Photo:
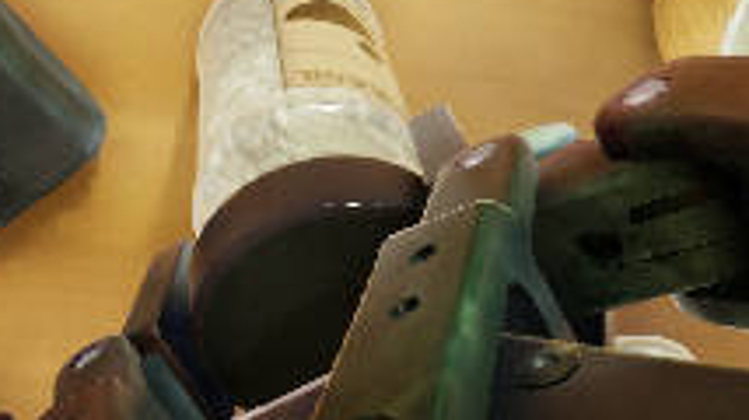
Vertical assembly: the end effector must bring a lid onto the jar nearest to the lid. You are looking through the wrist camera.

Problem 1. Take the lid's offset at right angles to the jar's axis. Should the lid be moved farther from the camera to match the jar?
Yes
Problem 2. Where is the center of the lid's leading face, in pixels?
(328, 276)
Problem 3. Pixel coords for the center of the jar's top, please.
(315, 218)
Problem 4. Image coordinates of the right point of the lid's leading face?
(469, 250)
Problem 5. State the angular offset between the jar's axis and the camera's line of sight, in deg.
35
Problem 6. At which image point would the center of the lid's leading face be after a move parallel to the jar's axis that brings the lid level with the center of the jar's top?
(316, 202)
